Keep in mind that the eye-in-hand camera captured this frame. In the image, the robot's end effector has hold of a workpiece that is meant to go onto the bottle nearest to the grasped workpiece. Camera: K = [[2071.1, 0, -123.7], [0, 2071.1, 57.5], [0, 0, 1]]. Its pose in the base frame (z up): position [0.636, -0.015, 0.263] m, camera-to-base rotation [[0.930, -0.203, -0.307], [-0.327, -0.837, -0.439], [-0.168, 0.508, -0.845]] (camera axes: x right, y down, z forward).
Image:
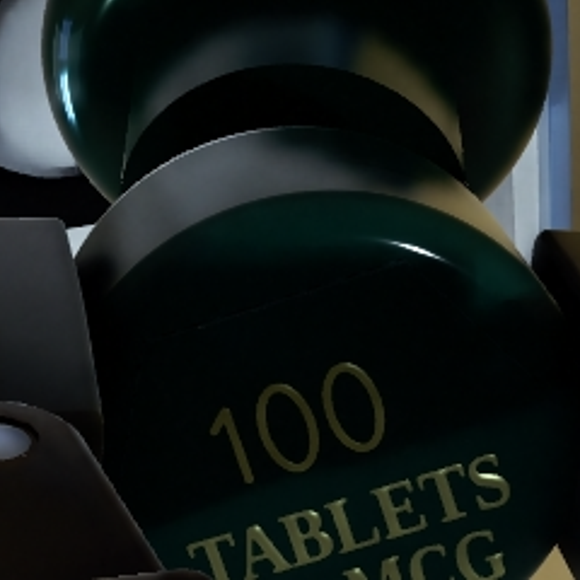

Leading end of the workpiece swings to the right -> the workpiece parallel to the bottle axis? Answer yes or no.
yes
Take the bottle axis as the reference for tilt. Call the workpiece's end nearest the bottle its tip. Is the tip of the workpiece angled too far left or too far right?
Too far left
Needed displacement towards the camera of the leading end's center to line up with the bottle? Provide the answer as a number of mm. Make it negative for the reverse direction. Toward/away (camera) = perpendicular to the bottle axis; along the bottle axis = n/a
0.1
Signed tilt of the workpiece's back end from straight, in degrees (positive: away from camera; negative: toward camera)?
-14°
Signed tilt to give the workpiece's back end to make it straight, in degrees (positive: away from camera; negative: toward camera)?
+14°
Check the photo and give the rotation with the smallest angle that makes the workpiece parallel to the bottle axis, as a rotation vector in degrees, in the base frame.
[11, -11, 0]
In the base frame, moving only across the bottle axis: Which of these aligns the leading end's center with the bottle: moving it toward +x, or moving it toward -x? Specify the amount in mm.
+x, 0.2 mm
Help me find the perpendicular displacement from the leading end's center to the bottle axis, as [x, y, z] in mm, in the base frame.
[0.2, 0.1, 0.0]
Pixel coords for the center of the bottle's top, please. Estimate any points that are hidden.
[291, 210]
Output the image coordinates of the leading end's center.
[289, 350]
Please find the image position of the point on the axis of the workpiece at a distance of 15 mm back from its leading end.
[318, 434]
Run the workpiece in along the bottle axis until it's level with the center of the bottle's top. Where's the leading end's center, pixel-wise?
[288, 211]
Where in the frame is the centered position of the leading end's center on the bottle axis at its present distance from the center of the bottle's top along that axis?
[291, 349]
